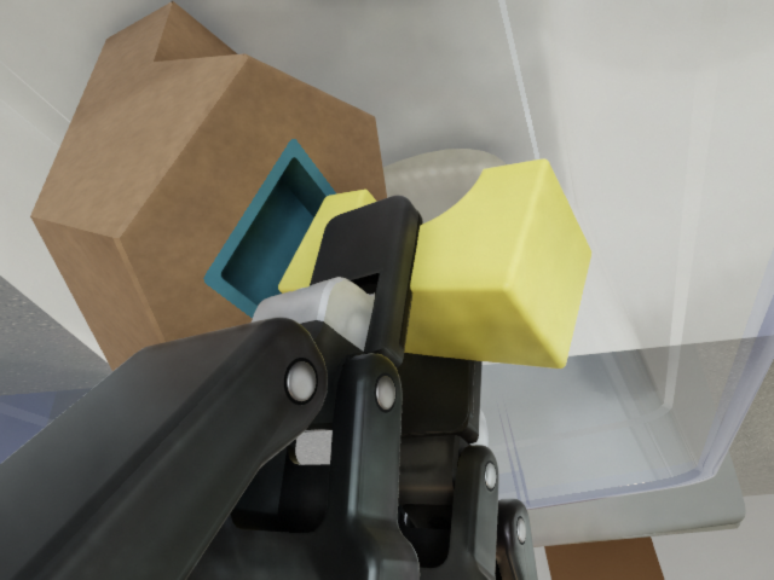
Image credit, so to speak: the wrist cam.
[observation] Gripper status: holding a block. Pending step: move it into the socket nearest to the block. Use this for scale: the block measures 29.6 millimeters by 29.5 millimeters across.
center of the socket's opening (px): (298,253)
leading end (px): (336,273)
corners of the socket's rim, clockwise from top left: (294,155), (358,237), (302,341), (218,275)
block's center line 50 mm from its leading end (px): (509,268)
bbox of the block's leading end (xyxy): [274, 194, 386, 349]
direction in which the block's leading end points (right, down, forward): [-0.76, 0.00, 0.65]
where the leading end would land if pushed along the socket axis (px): (318,269)

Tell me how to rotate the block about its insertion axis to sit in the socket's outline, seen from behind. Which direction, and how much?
Counterclockwise, 3 degrees

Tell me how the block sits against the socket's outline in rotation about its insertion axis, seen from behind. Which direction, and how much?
Clockwise, 3 degrees

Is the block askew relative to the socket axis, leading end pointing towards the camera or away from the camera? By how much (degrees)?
away, 7 degrees

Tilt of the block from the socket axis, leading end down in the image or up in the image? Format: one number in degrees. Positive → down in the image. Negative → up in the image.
10

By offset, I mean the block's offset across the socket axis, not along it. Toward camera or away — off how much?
9 mm away from the camera.

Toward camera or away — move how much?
9 mm toward the camera.
